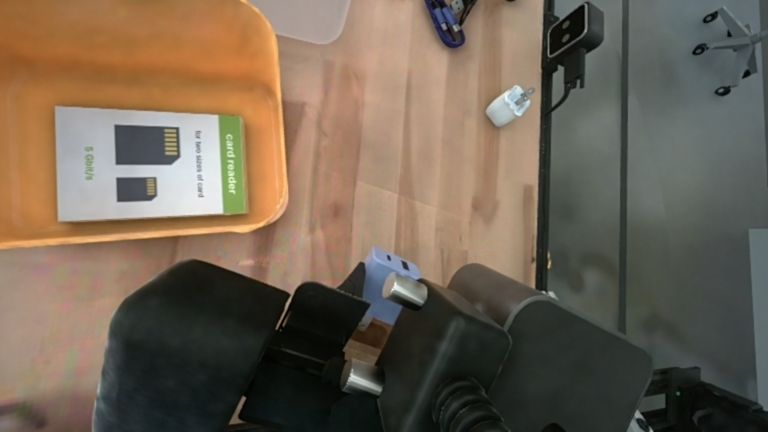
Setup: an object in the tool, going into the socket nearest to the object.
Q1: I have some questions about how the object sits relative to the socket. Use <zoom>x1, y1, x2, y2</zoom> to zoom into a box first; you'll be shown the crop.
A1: <zoom>280, 210, 440, 370</zoom>
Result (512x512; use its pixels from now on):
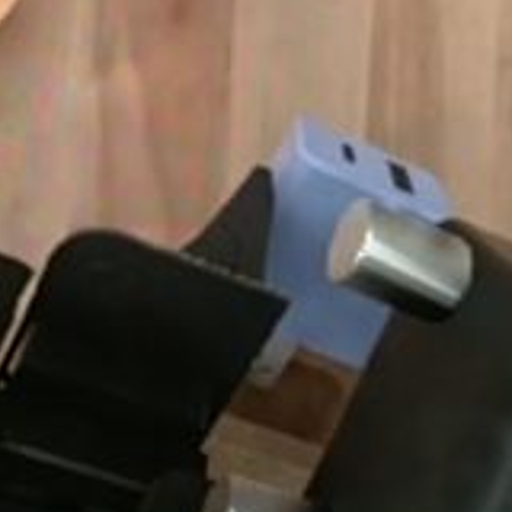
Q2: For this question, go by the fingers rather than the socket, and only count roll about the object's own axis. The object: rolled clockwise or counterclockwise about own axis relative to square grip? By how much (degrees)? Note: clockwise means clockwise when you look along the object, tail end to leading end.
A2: clockwise, 1.3 degrees
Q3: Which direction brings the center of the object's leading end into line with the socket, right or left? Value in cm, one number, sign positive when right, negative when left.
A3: 0.55
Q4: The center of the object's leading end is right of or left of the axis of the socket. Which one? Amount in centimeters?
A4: left, 0.55 cm
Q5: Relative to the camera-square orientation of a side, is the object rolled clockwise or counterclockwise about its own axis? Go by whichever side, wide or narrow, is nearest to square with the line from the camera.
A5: counterclockwise
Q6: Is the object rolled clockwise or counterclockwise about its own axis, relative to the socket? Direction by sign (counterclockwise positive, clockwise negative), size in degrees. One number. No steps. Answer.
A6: -2.2
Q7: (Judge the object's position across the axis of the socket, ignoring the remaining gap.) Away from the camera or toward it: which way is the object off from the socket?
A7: away
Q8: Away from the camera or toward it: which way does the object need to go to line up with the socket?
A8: toward
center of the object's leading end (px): x=257, y=363
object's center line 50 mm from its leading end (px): x=362, y=190
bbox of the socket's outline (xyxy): [186, 322, 354, 458]
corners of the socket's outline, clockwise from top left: x=193, y=322, x=340, y=376, x=354, y=458, x=186, y=400
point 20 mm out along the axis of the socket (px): x=312, y=319
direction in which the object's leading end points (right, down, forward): [-0.48, 0.85, 0.21]
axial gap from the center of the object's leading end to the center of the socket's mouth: 0.12 cm
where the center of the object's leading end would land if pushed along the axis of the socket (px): x=255, y=367
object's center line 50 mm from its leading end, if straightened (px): x=362, y=188
